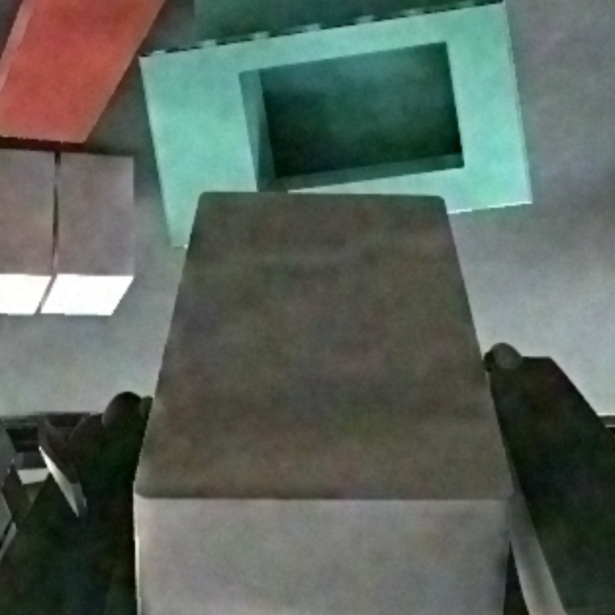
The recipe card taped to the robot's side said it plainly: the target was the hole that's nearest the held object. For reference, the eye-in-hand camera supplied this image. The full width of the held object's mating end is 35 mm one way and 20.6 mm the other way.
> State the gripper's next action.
Tilt the held object's tail end 8.5° left and 13.3° up in the image, pivoting on its leading end. Roll it 11.4° counterclockwise, as seen from its tail end. Move the held object 0.8 mm right and 16.7 mm up in the image. Then guide it straight in.
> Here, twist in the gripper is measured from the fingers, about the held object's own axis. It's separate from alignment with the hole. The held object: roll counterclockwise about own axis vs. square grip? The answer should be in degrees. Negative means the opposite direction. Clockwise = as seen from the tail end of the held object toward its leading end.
-9.7
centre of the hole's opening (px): (350, 119)
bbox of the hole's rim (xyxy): [237, 41, 464, 195]
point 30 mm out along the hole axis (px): (324, 145)
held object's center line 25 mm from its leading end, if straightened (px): (290, 303)
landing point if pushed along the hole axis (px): (346, 216)
